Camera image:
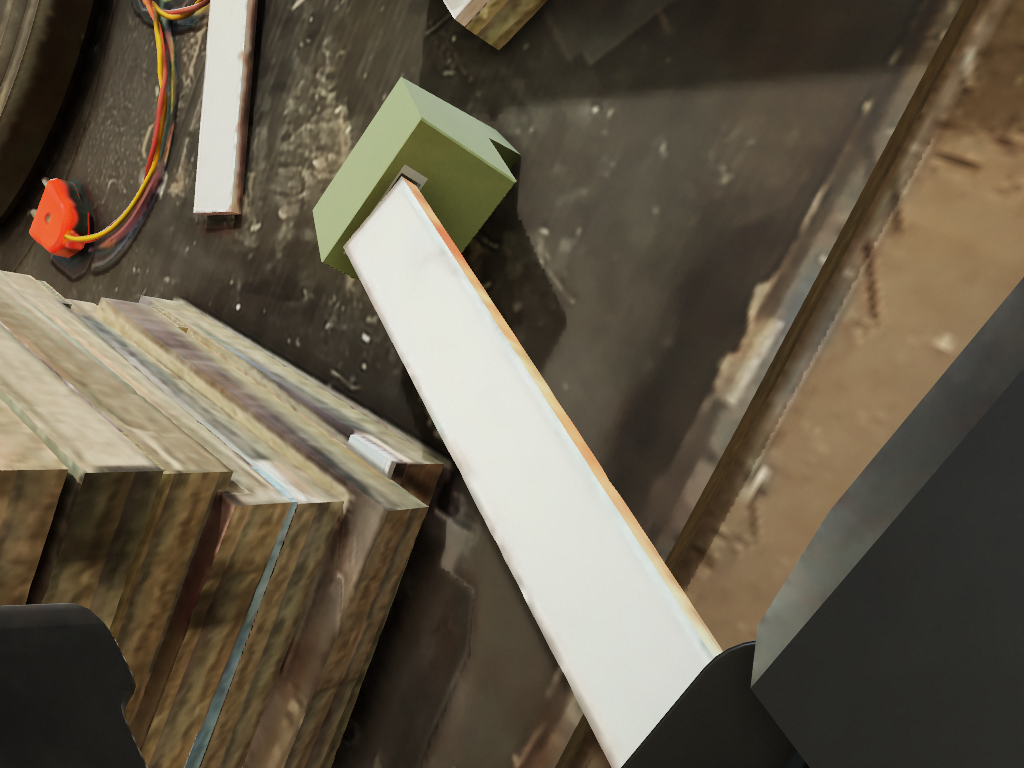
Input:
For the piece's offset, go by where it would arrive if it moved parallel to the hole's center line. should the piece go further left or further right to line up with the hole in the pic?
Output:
further right
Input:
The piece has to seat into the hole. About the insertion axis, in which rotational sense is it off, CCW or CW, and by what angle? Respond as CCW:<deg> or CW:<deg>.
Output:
CW:5
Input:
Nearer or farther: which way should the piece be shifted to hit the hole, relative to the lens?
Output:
Farther
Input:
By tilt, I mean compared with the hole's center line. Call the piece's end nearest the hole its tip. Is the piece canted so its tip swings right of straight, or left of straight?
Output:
Left
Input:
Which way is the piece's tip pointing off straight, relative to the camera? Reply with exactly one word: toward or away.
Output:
toward
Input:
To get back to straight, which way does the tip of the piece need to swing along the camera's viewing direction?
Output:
Away from the camera
